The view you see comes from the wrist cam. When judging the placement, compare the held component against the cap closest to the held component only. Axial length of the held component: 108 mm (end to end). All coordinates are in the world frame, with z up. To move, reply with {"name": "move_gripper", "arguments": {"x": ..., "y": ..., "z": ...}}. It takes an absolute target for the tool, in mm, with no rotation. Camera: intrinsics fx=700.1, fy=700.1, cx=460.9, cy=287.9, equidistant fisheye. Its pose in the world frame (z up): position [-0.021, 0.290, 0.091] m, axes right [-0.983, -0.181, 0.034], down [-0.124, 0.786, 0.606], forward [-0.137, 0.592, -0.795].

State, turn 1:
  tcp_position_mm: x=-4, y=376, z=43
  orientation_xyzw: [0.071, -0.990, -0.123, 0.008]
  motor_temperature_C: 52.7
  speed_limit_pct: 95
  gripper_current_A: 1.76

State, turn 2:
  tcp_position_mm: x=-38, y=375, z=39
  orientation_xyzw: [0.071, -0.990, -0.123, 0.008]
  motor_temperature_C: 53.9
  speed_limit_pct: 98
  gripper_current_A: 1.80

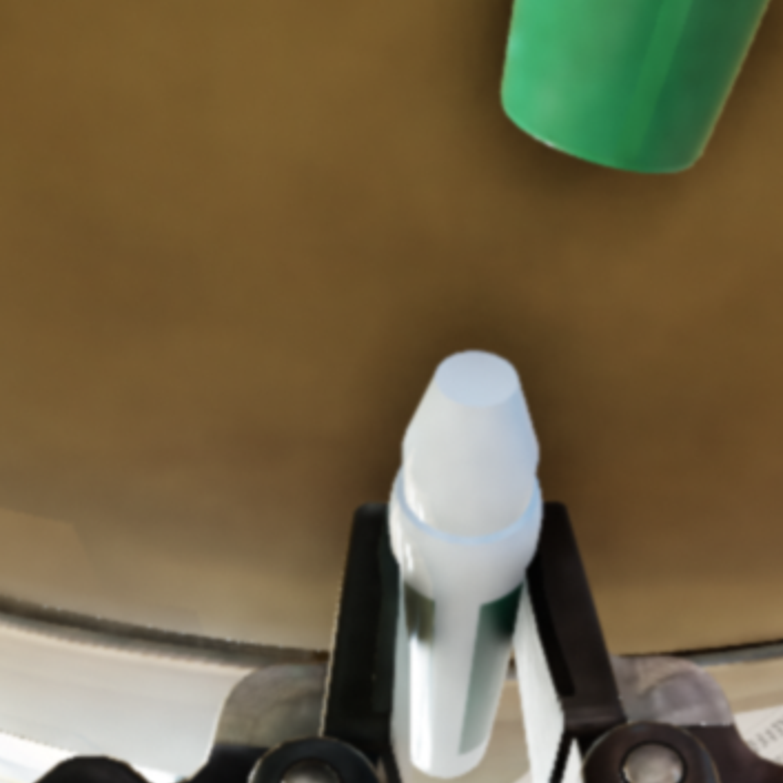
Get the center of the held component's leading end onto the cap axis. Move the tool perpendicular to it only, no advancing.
{"name": "move_gripper", "arguments": {"x": -43, "y": 375, "z": 38}}
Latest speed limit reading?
98%
